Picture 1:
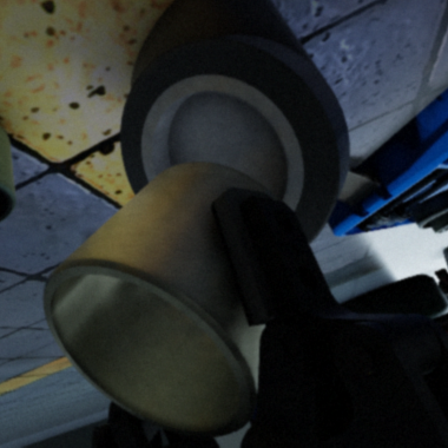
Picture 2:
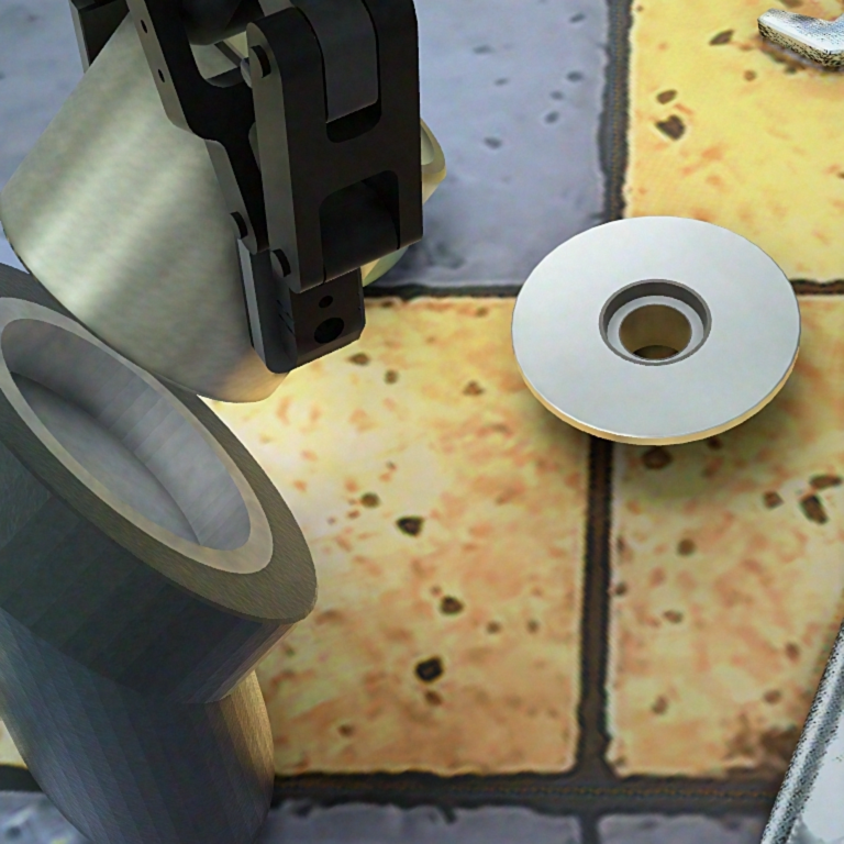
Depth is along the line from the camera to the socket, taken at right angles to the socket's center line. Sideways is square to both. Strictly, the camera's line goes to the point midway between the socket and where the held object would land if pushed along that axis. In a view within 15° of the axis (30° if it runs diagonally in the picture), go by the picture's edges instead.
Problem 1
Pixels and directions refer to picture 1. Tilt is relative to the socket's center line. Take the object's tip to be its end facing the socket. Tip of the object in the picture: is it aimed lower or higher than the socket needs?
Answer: higher
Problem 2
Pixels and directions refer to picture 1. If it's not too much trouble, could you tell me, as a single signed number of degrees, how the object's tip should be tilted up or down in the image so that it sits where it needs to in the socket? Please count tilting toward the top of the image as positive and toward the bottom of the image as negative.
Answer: -6.6°
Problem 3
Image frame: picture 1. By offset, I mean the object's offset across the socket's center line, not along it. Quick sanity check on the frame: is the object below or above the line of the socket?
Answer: Below
